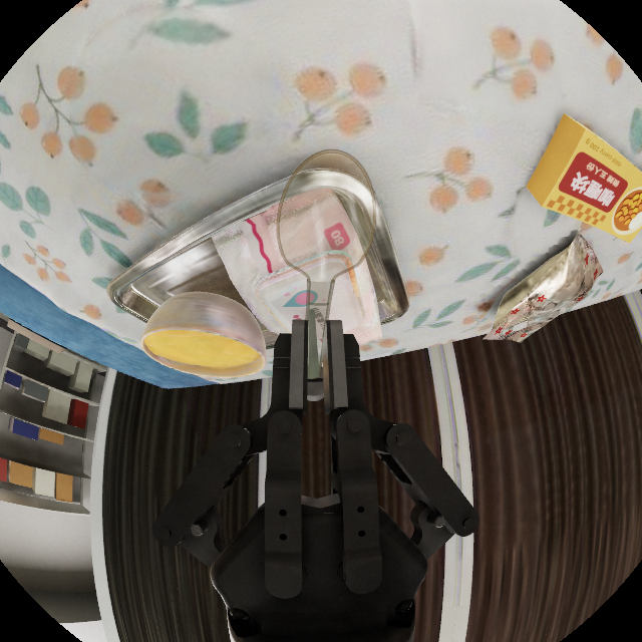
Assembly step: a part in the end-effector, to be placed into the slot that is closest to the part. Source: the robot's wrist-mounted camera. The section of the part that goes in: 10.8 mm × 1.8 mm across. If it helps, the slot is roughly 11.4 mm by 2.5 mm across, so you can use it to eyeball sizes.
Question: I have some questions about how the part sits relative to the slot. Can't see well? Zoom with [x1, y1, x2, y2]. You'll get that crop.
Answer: [240, 300, 350, 410]
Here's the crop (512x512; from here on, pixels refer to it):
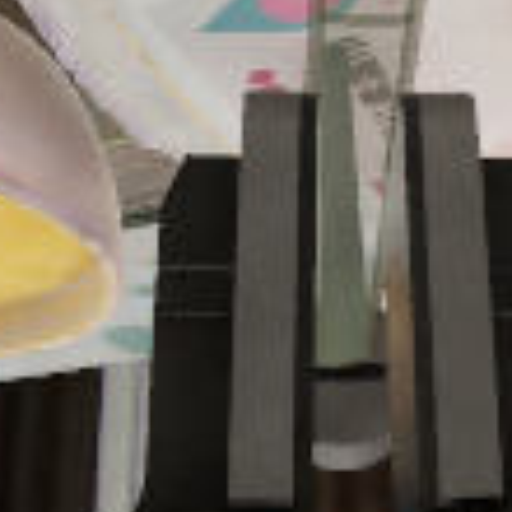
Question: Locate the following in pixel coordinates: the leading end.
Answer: [330, 364]
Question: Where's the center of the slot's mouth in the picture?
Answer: [345, 371]
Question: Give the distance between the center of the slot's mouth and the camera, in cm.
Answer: 17.1 cm
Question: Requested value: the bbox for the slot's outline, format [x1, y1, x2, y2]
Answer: [302, 361, 389, 381]
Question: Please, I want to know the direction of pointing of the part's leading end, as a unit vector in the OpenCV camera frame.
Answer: [-0.07, 0.58, 0.81]
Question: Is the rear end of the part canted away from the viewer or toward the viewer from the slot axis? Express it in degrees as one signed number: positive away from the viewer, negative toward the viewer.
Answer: 7
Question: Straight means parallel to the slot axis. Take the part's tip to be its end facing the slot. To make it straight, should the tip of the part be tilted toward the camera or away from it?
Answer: The tip should be tilted 7° away from the camera.
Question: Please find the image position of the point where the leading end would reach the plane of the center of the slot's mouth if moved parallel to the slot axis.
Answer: [330, 367]
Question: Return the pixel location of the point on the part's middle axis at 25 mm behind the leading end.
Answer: [338, 277]
